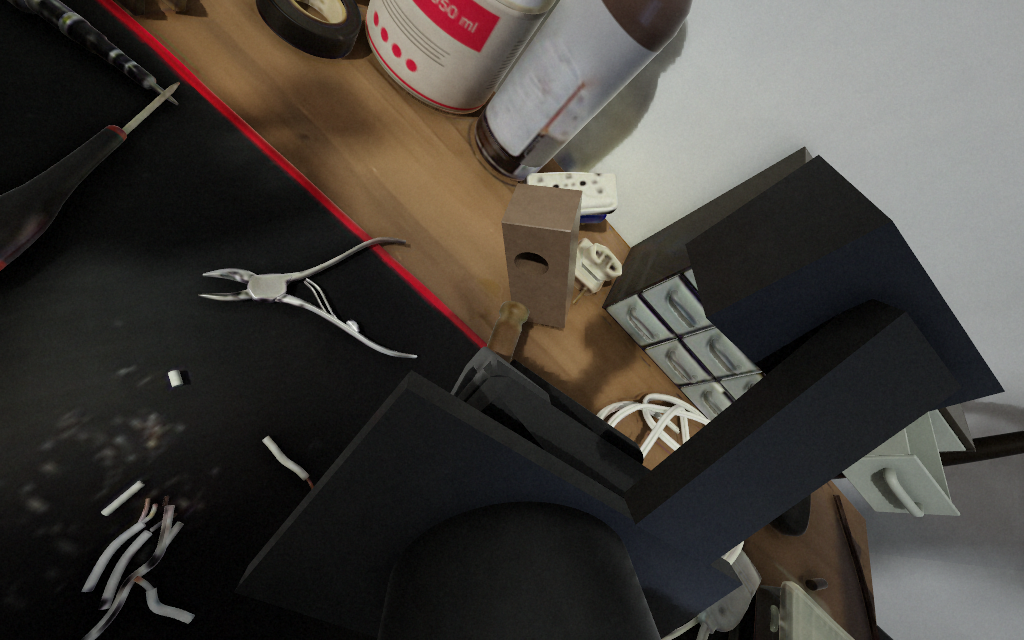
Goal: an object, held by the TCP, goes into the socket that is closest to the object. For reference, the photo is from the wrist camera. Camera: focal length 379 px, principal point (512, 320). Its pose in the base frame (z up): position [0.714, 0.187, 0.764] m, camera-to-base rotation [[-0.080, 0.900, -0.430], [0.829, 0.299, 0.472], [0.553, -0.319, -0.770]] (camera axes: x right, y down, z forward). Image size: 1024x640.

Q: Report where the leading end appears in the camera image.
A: (515, 307)
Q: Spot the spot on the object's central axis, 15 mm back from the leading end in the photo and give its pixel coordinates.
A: (508, 331)
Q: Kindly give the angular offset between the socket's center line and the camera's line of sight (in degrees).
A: 49 degrees
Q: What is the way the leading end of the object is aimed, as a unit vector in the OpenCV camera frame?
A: [0.27, -0.80, 0.54]
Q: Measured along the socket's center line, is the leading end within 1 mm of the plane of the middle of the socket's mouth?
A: no
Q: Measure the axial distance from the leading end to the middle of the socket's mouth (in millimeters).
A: 34.0 mm
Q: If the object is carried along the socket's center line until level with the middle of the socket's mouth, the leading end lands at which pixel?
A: (531, 261)
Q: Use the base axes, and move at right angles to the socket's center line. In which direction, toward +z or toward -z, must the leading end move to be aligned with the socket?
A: -z
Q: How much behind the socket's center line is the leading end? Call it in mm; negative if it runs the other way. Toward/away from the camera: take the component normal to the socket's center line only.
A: -2.6
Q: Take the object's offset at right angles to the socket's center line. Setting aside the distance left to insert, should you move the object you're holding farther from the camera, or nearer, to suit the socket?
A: Farther
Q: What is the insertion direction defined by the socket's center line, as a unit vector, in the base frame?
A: [-0.97, 0.24, 0.00]
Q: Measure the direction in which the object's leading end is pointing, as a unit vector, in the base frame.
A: [-0.97, 0.24, -0.01]
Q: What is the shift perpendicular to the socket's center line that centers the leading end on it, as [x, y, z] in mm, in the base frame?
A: [0.3, 1.3, -2.3]
